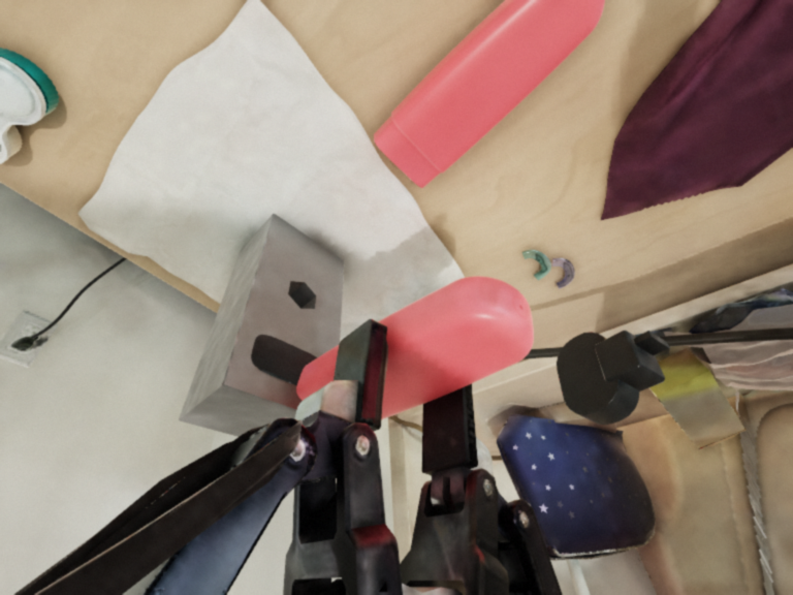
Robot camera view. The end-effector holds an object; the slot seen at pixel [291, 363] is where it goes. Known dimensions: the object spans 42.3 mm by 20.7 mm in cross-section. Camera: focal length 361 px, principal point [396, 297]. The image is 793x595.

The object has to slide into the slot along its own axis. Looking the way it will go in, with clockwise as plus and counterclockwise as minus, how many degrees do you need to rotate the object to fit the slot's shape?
-7°

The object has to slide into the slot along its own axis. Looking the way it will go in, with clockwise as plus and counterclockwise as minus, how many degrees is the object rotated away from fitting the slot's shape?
+7°
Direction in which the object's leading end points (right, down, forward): [-0.63, 0.43, 0.64]
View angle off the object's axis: 34°
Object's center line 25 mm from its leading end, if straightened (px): [372, 374]
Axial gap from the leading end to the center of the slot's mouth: 11.7 mm
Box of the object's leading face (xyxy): [296, 364, 372, 425]

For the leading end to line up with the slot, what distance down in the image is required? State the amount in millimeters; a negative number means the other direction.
-25.3

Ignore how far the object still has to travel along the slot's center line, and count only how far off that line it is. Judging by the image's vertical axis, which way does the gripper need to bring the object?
Up

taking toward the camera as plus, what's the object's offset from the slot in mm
-2.7 mm

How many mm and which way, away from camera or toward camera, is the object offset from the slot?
2.7 mm away from the camera.

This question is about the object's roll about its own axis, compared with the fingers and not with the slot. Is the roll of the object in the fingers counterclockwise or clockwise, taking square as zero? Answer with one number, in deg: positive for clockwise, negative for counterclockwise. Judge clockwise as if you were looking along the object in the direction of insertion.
4
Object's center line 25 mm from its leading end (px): [366, 381]

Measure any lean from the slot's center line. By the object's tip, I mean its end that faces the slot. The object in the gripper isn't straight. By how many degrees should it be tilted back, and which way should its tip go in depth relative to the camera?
12°, tip toward the camera

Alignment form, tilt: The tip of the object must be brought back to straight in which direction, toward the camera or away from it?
The tip must be brought back 12° toward the camera.

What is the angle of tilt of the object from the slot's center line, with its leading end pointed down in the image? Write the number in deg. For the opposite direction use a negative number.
-1

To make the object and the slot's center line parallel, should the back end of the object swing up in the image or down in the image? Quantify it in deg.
1° up
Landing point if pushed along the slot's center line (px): [322, 404]
